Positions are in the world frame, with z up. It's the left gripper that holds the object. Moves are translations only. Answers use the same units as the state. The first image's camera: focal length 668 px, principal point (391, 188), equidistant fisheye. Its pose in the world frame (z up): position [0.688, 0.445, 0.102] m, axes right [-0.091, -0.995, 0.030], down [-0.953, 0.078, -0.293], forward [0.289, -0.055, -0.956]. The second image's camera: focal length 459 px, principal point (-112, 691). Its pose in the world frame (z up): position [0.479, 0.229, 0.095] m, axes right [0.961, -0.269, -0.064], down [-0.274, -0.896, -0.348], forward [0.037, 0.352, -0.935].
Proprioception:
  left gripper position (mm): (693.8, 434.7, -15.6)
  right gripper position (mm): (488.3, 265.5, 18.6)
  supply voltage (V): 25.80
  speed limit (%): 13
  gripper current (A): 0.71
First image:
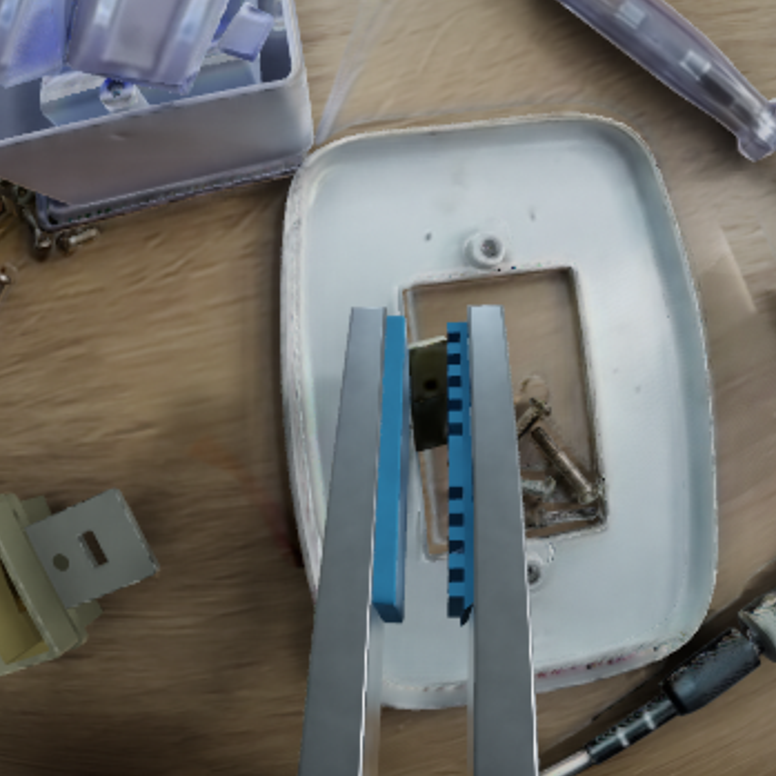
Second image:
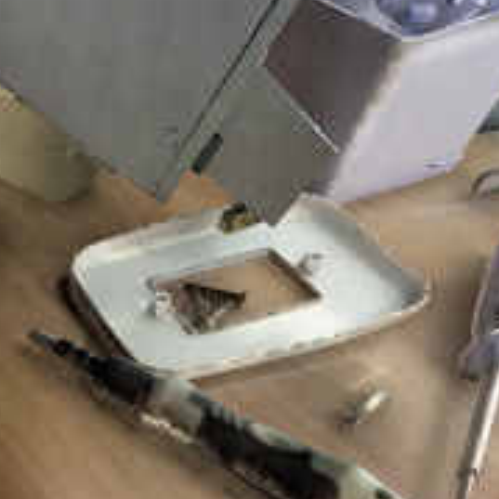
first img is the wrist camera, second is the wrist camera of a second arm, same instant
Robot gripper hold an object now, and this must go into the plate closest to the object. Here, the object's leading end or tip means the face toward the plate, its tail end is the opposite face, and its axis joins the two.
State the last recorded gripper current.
0.71 A
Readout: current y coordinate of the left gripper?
434.7
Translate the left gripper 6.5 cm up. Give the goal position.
(693.8, 434.7, 49.4)
